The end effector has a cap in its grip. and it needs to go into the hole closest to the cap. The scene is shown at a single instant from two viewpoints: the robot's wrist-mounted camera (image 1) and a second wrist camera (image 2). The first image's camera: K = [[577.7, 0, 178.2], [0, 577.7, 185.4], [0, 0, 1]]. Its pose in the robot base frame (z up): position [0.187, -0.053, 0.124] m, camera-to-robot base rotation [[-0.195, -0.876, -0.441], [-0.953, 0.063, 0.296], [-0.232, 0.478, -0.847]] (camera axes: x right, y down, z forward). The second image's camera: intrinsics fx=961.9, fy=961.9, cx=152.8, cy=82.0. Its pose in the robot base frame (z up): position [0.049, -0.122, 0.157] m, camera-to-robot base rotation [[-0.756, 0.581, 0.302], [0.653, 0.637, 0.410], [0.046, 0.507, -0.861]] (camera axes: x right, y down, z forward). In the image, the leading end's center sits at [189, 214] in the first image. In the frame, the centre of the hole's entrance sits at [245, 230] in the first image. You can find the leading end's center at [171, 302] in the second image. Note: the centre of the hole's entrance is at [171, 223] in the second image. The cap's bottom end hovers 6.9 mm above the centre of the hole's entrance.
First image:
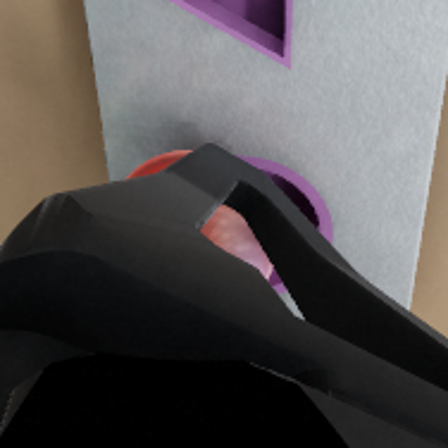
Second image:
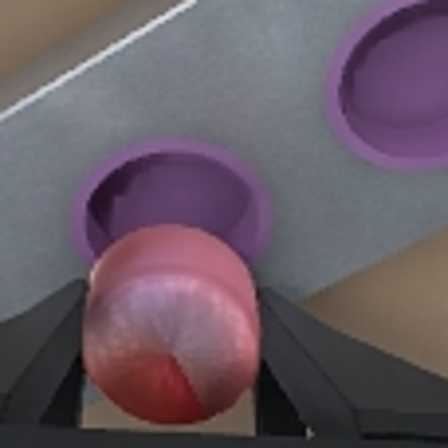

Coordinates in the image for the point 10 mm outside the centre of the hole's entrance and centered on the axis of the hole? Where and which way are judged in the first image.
[238, 256]
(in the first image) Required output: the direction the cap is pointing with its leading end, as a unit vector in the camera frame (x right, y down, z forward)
[0.00, -0.53, 0.85]
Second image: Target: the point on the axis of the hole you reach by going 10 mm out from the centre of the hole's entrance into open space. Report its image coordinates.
[175, 259]
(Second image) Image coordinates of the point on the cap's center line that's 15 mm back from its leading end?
[170, 347]
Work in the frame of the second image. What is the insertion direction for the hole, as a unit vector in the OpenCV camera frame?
[-0.05, -0.51, 0.86]
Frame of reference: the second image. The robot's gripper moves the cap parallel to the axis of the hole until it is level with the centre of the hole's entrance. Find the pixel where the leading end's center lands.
[169, 277]
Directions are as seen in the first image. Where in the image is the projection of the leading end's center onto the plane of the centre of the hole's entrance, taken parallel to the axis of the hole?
[196, 198]
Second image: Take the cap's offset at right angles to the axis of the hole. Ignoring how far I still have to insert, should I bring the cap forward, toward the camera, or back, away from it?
I should bring it forward.
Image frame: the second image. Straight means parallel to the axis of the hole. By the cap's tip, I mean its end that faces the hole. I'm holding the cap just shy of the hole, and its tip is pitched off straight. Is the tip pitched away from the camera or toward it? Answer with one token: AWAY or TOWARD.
AWAY
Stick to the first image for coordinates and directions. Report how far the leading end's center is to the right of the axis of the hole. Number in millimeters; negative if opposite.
-12.8
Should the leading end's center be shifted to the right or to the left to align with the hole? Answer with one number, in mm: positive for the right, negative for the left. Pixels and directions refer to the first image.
12.8
